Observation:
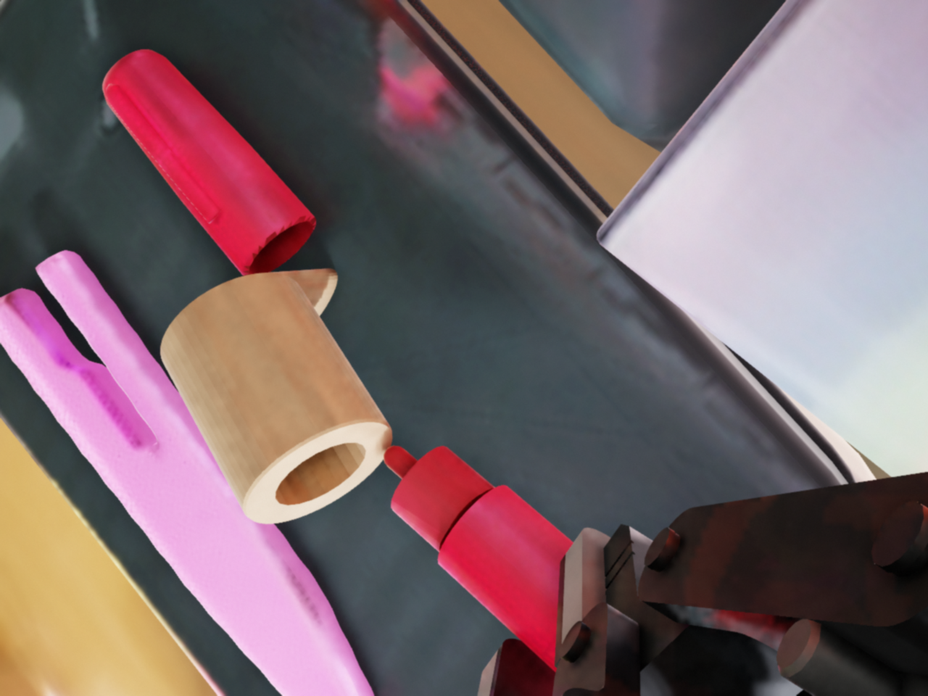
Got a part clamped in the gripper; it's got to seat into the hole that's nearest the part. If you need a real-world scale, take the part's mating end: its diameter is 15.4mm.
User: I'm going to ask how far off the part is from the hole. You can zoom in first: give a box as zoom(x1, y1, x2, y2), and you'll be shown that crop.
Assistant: zoom(200, 236, 660, 696)
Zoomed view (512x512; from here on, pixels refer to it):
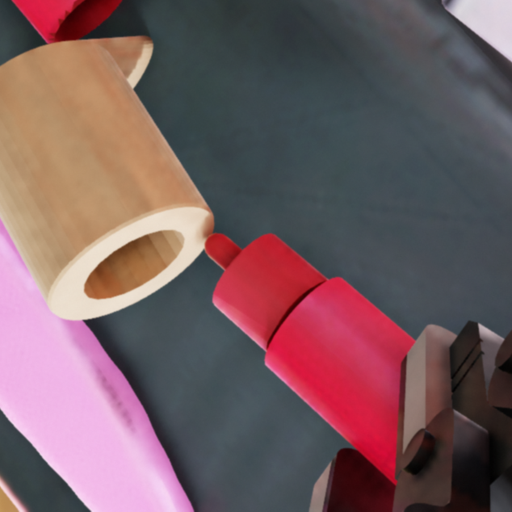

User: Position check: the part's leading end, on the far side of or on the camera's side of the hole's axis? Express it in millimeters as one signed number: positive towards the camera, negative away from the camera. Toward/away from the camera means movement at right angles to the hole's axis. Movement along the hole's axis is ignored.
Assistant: -5.3

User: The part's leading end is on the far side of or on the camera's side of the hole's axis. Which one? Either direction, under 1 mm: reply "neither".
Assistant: far side

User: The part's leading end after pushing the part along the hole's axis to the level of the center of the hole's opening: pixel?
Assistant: x=206, y=235

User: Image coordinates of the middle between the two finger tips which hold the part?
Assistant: x=431, y=459

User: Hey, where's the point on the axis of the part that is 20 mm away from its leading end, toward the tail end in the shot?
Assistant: x=293, y=313

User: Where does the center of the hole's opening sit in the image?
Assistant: x=135, y=265

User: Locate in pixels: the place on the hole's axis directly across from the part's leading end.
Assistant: x=136, y=268

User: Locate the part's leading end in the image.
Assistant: x=208, y=238

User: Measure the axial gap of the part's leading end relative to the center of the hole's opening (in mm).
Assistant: 0.6 mm

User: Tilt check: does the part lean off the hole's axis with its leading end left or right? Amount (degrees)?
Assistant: left, 14.7 degrees

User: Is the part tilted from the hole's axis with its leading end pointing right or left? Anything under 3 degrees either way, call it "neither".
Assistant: left

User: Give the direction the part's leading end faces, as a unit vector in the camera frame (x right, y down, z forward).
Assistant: [-0.72, -0.57, 0.39]

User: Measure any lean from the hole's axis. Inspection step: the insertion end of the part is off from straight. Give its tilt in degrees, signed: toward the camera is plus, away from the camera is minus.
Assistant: -2.0°
